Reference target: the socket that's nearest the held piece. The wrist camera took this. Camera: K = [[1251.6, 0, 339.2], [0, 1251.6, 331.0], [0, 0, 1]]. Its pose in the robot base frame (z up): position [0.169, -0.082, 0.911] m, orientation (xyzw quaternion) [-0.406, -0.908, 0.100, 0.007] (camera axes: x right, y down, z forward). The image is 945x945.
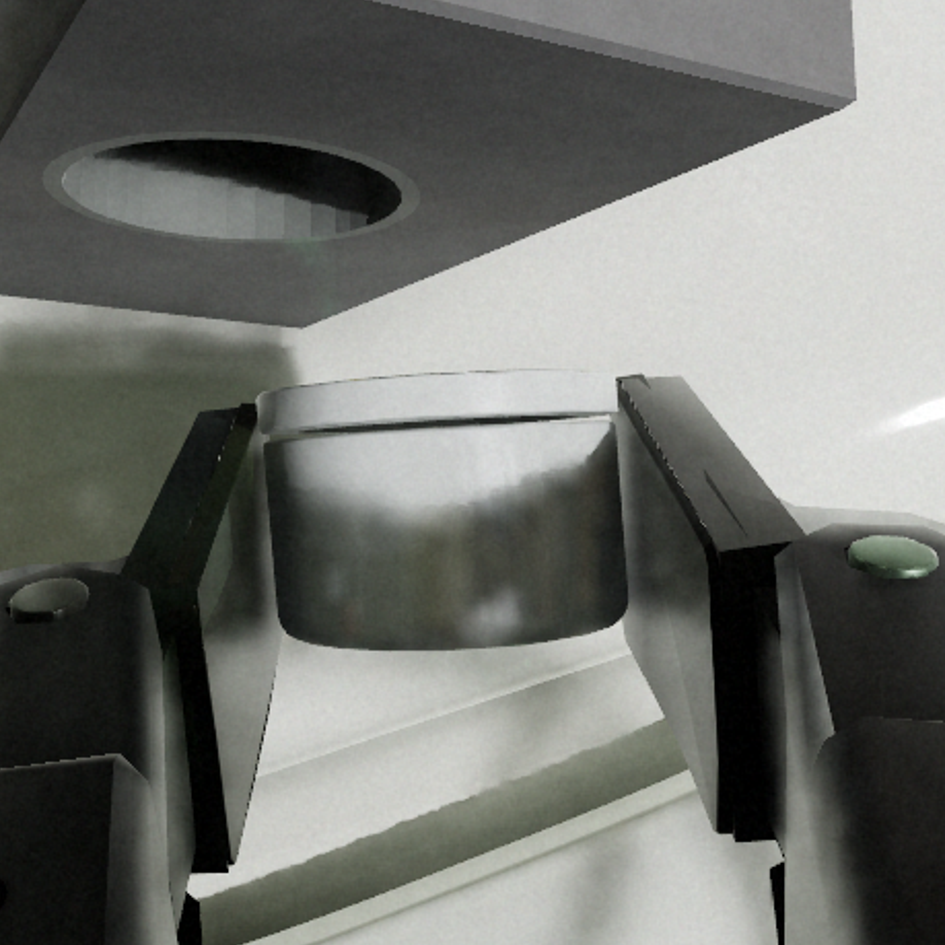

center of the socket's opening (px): (233, 195)
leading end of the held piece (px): (433, 385)
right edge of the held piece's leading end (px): (611, 375)
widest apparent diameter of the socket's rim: 340 px
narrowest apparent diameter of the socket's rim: 99 px
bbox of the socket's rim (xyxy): [62, 139, 401, 239]
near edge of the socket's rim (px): (219, 138)
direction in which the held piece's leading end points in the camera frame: [-0.06, -0.99, 0.11]
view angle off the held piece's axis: 87 degrees

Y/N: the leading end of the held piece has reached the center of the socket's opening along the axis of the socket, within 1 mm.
no
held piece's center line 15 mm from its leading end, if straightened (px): (431, 561)
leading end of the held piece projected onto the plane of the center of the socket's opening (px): (436, 176)
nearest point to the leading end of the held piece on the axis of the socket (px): (224, 391)

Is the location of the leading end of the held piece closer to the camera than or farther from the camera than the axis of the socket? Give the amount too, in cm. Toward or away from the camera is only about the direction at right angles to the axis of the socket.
0.78 cm closer

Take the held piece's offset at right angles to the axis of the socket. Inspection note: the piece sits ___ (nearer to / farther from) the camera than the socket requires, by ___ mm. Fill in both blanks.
Nearer to, 7.8 mm

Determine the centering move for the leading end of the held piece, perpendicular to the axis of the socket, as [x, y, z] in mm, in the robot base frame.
[12.5, -14.6, -6.2]

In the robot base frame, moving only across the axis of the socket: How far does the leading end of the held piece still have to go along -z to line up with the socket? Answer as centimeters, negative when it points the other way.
0.62

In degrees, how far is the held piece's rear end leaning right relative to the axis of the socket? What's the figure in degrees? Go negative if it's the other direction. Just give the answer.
5

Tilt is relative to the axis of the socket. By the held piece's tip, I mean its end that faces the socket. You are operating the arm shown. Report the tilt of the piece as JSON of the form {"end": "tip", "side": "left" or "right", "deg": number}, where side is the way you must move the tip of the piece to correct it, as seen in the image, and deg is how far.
{"end": "tip", "side": "right", "deg": 5}

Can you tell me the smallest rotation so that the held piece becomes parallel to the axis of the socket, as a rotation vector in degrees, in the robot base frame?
[3, -4, -4]

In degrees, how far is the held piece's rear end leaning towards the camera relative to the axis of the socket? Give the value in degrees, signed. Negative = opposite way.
-5

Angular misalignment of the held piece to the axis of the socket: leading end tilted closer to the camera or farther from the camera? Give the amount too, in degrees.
5 degrees closer
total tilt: 7 degrees
